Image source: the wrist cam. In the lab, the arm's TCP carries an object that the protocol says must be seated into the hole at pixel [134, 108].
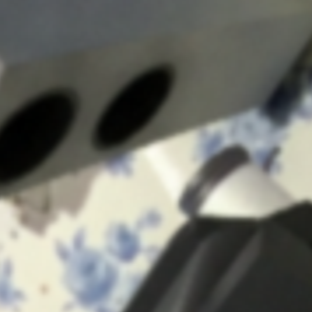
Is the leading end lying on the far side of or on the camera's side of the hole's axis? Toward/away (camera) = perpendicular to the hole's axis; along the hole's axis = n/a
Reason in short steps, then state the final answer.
Leading end at [209, 177], hole at [134, 108]
Gap along the axis ≈ 20.0 mm
Pushed straight in, it lands at [149, 121]
Its miss has a component of 20.4 px away from the camera
Scale that way ≈ 1.66 px/mm
Offset = 20.4 / 1.66 = 12.3 mm
So: Far side
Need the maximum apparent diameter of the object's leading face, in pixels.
90
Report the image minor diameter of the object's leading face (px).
27
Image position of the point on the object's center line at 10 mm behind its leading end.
[240, 206]
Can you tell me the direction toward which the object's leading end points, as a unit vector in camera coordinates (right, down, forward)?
[-0.72, -0.67, 0.20]
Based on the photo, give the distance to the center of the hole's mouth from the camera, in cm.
18.2 cm
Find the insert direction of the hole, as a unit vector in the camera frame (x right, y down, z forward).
[-0.72, -0.67, 0.17]
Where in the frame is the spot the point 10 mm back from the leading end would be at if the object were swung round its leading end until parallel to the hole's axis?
[240, 206]
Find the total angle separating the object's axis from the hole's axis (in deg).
1
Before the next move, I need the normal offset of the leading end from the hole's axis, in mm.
12.3
